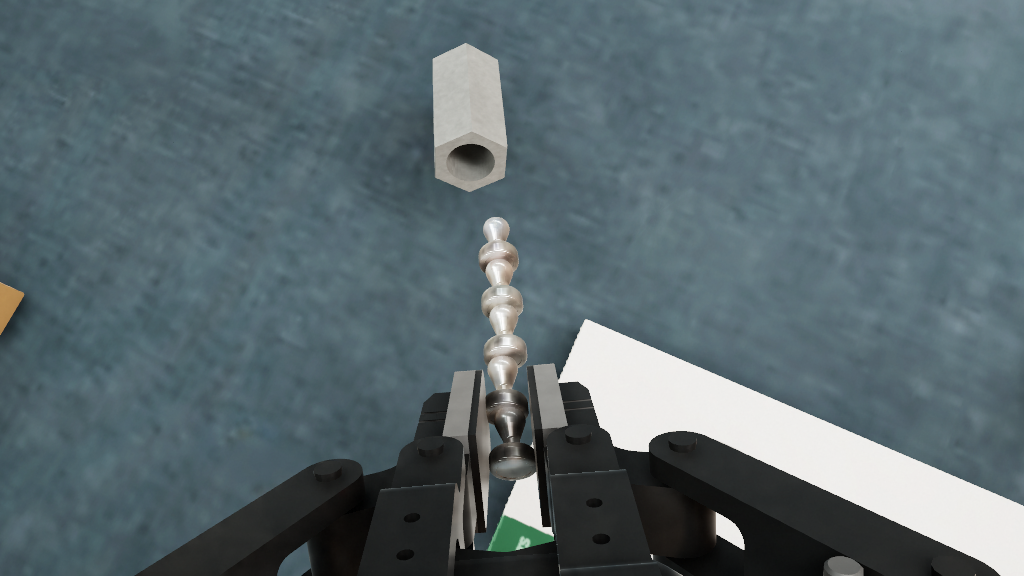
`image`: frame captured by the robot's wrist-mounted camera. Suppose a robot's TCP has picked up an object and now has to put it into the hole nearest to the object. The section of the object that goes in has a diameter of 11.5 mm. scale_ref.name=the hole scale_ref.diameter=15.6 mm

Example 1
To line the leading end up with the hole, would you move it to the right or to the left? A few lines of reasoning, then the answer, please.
Leading end at (495, 223), hole at (470, 162)
Gap along the axis ≈ 26.5 mm
Pushed straight in, it lands at (490, 161)
Its miss has a component of 19.8 px to the right
Scale that way ≈ 3.18 px/mm
Offset = 19.8 / 3.18 = 6.2 mm
Final answer: Left

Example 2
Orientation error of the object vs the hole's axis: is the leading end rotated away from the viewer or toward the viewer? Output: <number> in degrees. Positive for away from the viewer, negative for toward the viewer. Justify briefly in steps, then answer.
If it were straight, the object would be seen about 47° from end-on
It's seen about 46° from end-on
Its tail end leans 47 - 46 = 1° toward the viewer, so its leading end points away from the viewer
Final answer: +1

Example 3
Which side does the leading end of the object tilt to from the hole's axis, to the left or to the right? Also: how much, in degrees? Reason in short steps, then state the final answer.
Leading end at (495, 223)
50 mm back along its center line: (505, 366)
If it were straight, that would be at (508, 367)
The difference has a component of 2.6 px to the left
At about 3.95 px/mm, that's 2.6 / 3.95 = 0.7 mm
Its tail end leans asin(0.7 / 50) = 1° that way, so its leading end points to the right
Final answer: Right, 1°

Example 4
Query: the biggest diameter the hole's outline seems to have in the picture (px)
49 px

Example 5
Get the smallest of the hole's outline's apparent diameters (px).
37 px

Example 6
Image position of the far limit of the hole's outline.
(472, 181)

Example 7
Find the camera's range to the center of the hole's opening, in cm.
24.7 cm

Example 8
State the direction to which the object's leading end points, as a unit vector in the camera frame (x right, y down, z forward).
[-0.06, -0.78, 0.63]

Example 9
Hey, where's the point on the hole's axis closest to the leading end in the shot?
(474, 224)
